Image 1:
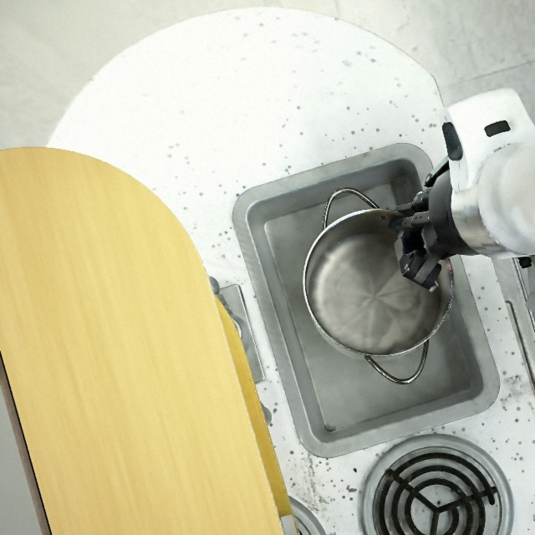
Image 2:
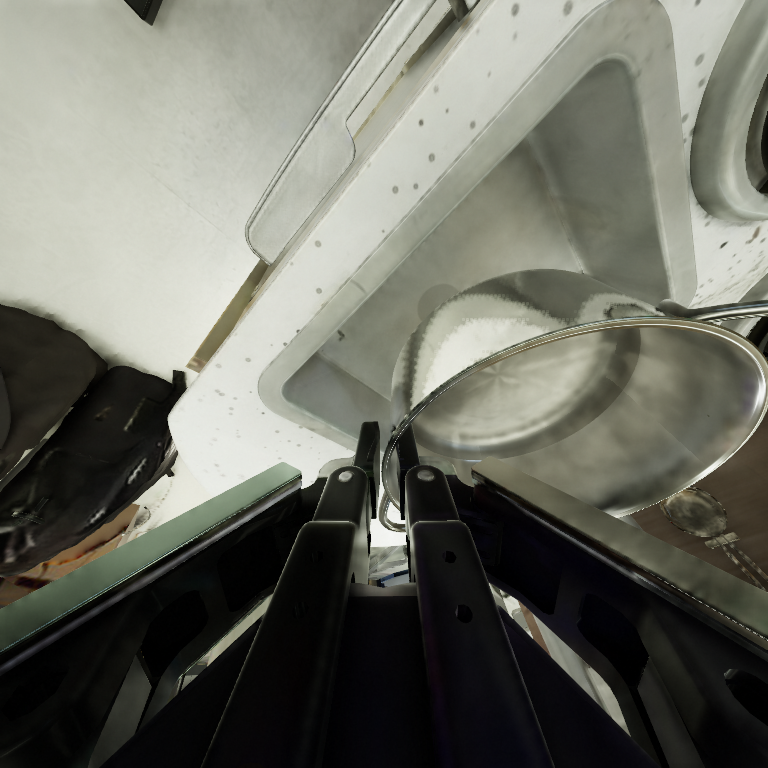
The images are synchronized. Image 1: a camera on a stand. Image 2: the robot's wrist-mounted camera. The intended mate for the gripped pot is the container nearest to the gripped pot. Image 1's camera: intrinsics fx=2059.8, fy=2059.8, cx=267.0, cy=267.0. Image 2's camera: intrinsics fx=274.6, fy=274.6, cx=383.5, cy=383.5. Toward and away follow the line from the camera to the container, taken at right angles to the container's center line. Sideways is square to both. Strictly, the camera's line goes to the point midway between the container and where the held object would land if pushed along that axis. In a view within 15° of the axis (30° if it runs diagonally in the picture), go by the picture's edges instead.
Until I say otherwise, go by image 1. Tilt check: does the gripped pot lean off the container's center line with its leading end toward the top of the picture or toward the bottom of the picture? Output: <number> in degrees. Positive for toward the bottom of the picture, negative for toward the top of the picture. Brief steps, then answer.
Leading end at (374, 297)
50 mm back along its center line: (377, 284)
If it were straight, that would be at (374, 292)
The difference has a component of 7.1 px toward the top of the picture
At about 1.16 px/mm, that's 7.1 / 1.16 = 6.1 mm
Its rear end leans asin(6.1 / 50) = 7° that way, so its leading end points toward the bottom of the picture
So: 7
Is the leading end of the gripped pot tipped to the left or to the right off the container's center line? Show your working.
Leading end at (374, 297)
50 mm back along its center line: (377, 284)
If it were straight, that would be at (374, 292)
The difference has a component of 3.3 px to the right
At about 1.17 px/mm, that's 3.3 / 1.17 = 2.8 mm
Its rear end leans asin(2.8 / 50) = 3° that way, so its leading end points to the left
So: Left
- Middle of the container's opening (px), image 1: (364, 298)
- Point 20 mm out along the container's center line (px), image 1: (364, 297)
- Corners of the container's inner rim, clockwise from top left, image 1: (243, 205), (411, 153), (488, 393), (316, 446)
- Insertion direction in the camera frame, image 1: [0.05, 0.10, 0.99]
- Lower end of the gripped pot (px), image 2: (497, 373)
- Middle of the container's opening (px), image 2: (475, 353)
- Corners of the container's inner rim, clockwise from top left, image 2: (624, 31), (675, 310), (419, 471), (271, 396)
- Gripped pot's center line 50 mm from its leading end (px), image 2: (535, 447)
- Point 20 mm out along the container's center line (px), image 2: (487, 370)
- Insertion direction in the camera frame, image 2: [-0.14, -0.64, 0.76]
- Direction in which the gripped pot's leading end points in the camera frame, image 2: [-0.01, -0.65, 0.76]
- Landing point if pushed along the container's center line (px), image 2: (473, 342)
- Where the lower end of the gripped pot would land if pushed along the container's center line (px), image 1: (374, 300)
